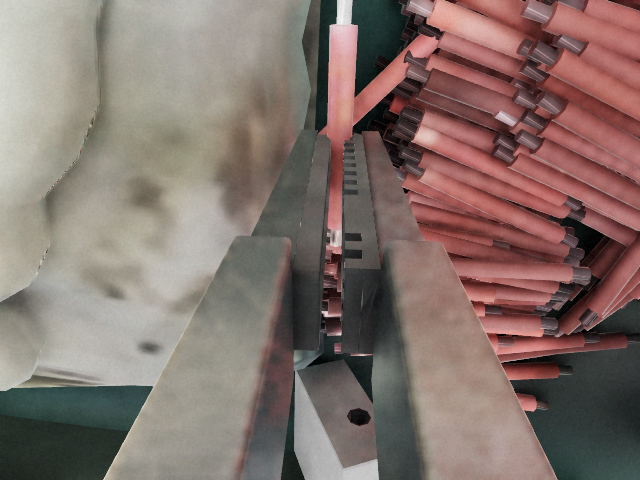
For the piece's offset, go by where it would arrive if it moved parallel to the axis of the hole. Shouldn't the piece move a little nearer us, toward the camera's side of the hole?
No
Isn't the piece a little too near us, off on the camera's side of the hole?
Yes
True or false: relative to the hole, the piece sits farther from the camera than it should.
False
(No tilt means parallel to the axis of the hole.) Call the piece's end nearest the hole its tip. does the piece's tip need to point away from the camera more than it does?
no
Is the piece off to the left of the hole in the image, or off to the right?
It's off to the left.
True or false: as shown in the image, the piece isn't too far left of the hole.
False
